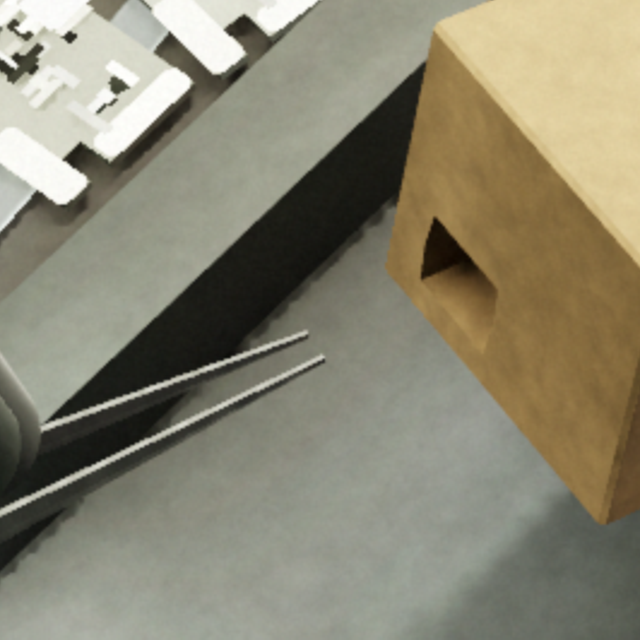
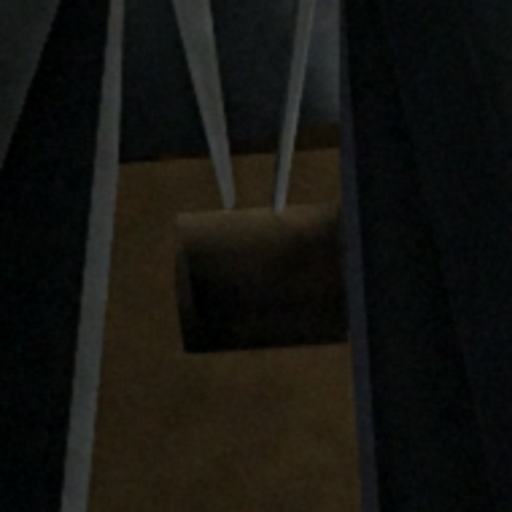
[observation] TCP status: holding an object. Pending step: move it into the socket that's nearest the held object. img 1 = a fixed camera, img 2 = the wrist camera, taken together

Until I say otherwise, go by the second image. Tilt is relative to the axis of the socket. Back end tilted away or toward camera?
away
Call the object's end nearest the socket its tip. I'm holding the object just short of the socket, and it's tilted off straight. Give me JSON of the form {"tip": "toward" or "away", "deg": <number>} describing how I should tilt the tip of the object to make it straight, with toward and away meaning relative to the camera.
{"tip": "away", "deg": 4.3}
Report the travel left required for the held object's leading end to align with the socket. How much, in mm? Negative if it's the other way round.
0.0
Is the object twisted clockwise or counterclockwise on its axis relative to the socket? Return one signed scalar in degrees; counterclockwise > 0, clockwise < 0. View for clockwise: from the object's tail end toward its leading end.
-9.4
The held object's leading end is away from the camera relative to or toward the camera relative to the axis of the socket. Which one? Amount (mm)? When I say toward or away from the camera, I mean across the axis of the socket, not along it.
0.0 mm
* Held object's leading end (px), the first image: (315, 346)
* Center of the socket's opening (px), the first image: (458, 284)
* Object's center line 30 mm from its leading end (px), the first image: (46, 468)
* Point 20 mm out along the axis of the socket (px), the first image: (289, 357)
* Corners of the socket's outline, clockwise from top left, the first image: (431, 211), (500, 292), (485, 357), (418, 277)
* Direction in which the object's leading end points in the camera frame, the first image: [0.84, -0.37, 0.40]
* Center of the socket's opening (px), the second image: (261, 277)
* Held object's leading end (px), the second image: (253, 203)
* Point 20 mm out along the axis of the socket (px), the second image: (252, 188)
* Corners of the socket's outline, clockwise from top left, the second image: (170, 214), (343, 202), (355, 342), (178, 354)
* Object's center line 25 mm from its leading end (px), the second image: (249, 33)
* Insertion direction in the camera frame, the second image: [0.08, 0.38, 0.92]
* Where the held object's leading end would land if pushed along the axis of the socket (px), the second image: (261, 278)
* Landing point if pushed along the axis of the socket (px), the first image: (459, 284)
